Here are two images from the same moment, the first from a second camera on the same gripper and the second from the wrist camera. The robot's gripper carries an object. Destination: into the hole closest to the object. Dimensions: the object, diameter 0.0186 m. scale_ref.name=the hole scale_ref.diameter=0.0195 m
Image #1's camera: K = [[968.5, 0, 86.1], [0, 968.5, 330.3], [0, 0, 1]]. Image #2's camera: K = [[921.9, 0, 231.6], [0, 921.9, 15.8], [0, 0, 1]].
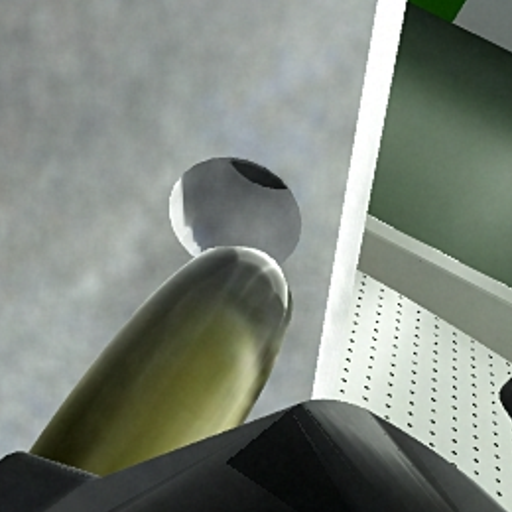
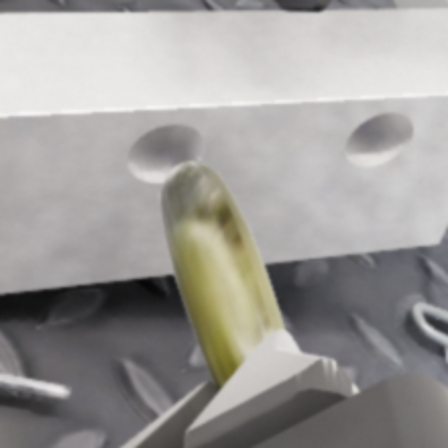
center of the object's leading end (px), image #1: [250, 277]
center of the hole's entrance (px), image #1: [233, 218]
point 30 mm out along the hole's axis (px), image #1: [167, 342]
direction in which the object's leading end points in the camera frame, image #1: [0.50, -0.60, 0.62]
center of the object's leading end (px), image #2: [185, 174]
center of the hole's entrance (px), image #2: [166, 154]
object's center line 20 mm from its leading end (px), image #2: [212, 248]
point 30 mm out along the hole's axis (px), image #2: [198, 250]
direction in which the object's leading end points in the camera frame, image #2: [-0.32, -0.70, 0.64]
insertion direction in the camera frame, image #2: [-0.29, -0.59, 0.75]
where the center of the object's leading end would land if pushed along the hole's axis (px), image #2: [172, 136]
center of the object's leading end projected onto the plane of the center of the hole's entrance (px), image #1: [273, 229]
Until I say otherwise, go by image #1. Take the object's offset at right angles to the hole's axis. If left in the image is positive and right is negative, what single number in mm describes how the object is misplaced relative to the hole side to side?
-5.8 mm
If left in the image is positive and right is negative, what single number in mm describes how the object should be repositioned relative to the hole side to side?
+5.8 mm
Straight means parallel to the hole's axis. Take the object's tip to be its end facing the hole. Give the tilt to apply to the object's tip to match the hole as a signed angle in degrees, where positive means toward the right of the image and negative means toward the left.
-7°
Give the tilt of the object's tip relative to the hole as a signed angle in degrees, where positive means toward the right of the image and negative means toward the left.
+7°
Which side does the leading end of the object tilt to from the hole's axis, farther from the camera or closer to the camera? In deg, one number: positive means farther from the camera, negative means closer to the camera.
-6
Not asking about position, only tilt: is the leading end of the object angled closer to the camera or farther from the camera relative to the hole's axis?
closer
